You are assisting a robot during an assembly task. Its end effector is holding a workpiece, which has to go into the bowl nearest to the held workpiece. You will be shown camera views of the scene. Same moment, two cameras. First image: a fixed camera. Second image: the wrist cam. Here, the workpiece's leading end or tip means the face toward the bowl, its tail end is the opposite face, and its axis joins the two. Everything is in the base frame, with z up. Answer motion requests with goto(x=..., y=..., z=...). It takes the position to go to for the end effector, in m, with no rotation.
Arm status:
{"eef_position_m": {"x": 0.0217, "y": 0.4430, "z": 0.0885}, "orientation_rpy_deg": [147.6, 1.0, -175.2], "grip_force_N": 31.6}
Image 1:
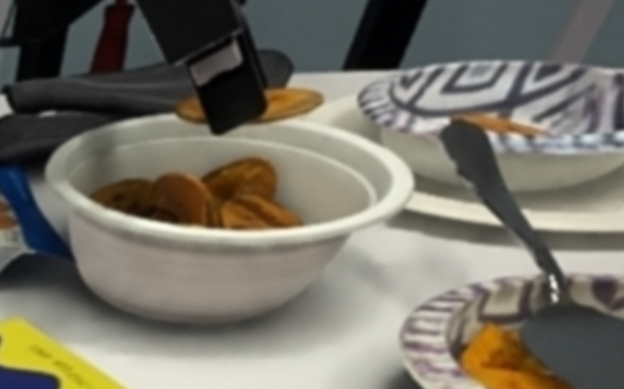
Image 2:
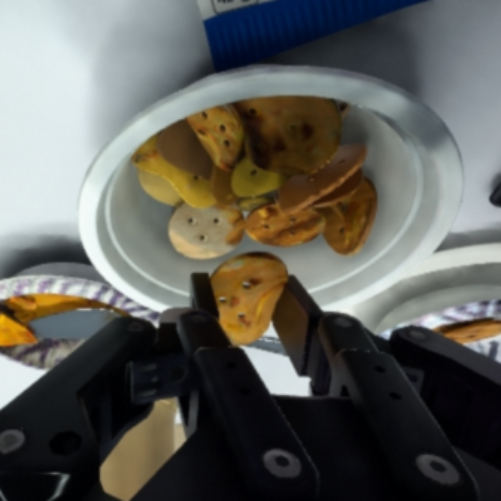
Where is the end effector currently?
{"x": 0.0217, "y": 0.4430, "z": 0.0885}

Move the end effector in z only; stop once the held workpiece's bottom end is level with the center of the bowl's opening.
goto(x=0.0217, y=0.4430, z=0.0599)

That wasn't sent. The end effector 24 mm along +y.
goto(x=0.0217, y=0.4670, z=0.0885)
